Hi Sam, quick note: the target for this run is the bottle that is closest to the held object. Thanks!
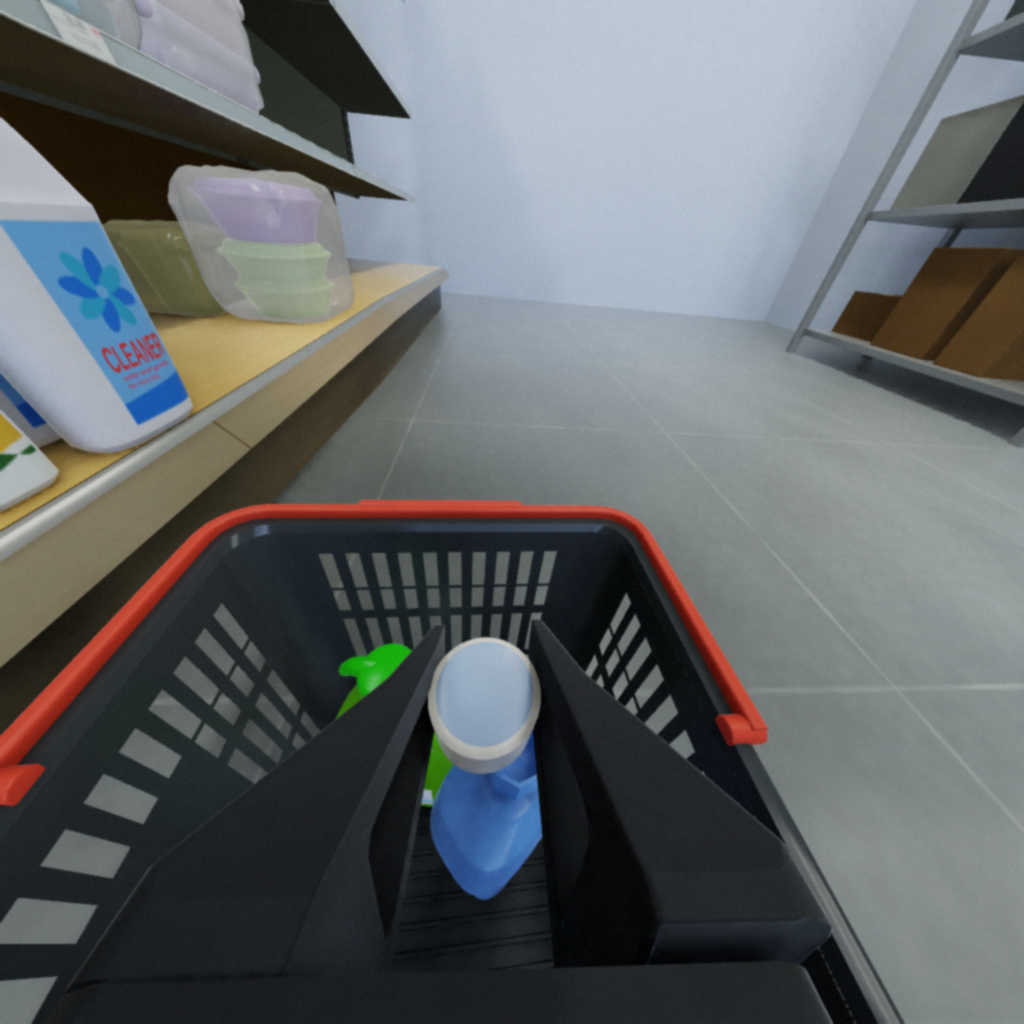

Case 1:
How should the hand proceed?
Tilt the held object's top 5.4° away from the camera, pivoting on its bottom. Shift the held object 13.3 mm right and 4.1 mm away from the camera. Then push it straight on.
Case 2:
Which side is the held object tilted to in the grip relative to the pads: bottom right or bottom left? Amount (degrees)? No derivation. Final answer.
0.6° right
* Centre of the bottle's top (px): [519, 747]
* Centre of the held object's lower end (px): [484, 714]
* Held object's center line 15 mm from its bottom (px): [484, 697]
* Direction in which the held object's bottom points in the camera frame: [-0.07, 0.72, 0.69]
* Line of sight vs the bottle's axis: 17.3°
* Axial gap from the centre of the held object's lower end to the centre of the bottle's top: 35.1 mm
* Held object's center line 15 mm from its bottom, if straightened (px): [485, 692]
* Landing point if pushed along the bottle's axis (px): [482, 752]
